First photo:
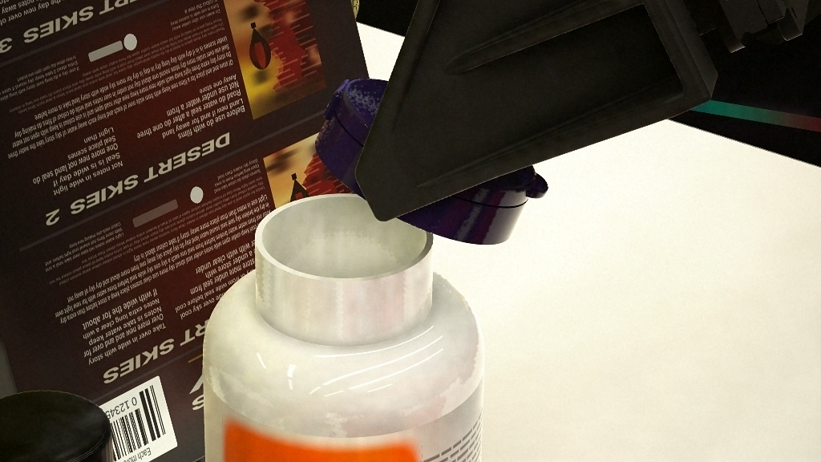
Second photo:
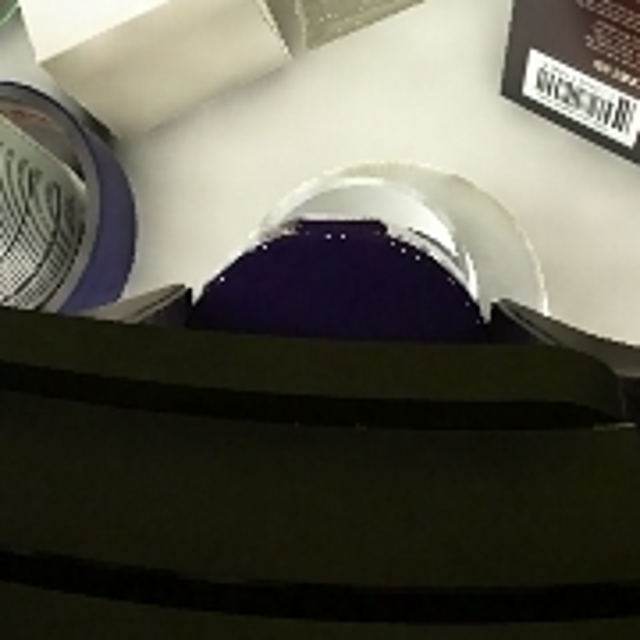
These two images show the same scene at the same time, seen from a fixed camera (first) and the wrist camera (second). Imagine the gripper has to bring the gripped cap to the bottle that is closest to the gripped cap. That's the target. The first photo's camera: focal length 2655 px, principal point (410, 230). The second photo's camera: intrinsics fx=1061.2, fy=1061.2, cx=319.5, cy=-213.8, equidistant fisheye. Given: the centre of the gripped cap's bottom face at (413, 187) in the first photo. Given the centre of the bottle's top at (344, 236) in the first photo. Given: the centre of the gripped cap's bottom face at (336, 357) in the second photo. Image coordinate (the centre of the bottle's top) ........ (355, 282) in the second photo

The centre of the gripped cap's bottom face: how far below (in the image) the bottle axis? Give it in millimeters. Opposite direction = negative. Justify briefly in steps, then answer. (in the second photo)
Leading end at (336, 357), bottle at (355, 282)
Gap along the axis ≈ 13.8 mm
Pushed straight on, it lands at (353, 368)
Its miss has a component of 85.5 px toward the bottom of the picture
Scale that way ≈ 5.59 px/mm
Offset = 85.5 / 5.59 = 15.3 mm
Answer: 15.3

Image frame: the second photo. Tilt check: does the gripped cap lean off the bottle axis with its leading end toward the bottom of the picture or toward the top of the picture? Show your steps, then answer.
Leading end at (336, 357)
10 mm back along its center line: (335, 374)
If it were straight, that would be at (322, 348)
The difference has a component of 25.1 px toward the bottom of the picture
At about 6.45 px/mm, that's 25.1 / 6.45 = 3.9 mm
Its back end leans asin(3.9 / 10) = 23° that way, so its leading end points toward the top of the picture
Answer: up

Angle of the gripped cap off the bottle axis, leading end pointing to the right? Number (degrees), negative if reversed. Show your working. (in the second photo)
Leading end at (336, 357)
10 mm back along its center line: (335, 374)
If it were straight, that would be at (322, 348)
The difference has a component of 11.7 px to the right
At about 6.69 px/mm, that's 11.7 / 6.69 = 1.7 mm
Its back end leans asin(1.7 / 10) = 10° that way, so its leading end points to the left
Answer: -10
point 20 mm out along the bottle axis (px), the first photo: (344, 156)
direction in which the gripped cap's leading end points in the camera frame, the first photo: [-0.42, 0.84, 0.33]
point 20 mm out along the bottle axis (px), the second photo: (330, 257)
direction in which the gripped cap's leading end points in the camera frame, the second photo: [0.03, 0.27, 0.96]
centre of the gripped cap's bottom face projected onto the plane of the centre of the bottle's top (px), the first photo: (412, 242)
